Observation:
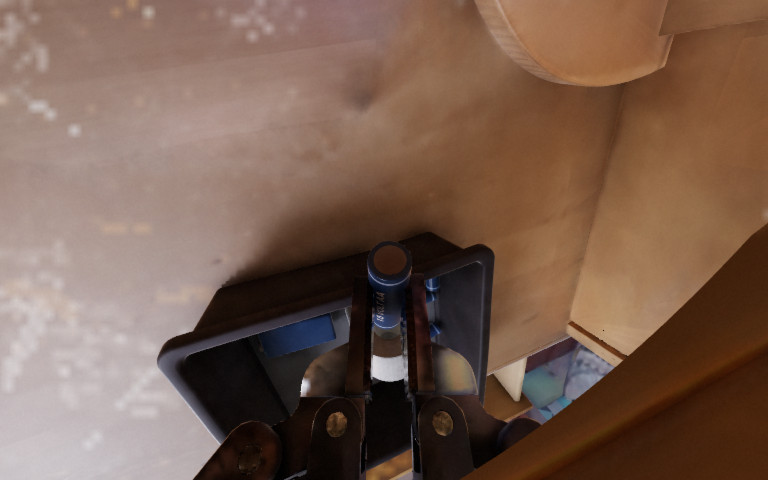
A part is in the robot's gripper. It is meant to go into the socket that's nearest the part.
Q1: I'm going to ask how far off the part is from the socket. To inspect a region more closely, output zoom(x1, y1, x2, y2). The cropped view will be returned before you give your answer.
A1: zoom(250, 200, 460, 410)
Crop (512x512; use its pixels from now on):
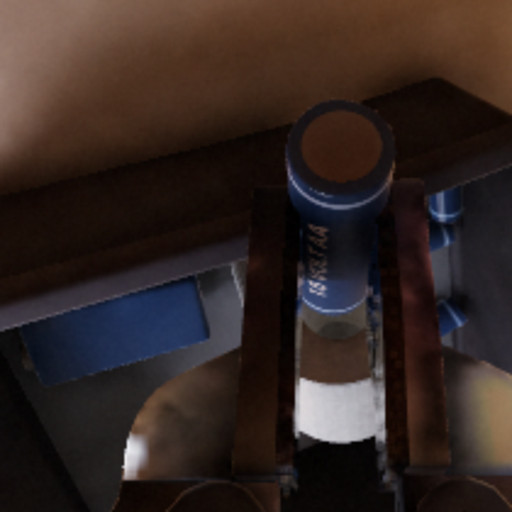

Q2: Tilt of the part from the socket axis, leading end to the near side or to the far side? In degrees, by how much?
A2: 11° to the far side

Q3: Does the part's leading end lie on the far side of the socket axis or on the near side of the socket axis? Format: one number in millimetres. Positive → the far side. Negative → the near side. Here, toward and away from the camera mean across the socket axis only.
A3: -2.9

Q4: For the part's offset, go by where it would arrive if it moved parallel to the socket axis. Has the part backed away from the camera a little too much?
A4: No

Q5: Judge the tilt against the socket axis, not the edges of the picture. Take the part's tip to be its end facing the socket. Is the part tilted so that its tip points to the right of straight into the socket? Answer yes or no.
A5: no

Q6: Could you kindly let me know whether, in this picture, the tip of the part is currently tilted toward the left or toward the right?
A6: The tip is tilted toward the left.
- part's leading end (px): [332, 278]
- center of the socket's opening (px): [336, 301]
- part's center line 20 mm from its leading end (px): [333, 233]
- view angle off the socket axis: 30°
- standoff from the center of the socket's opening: 13.4 mm
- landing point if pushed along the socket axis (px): [335, 315]
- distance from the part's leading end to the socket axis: 2.9 mm
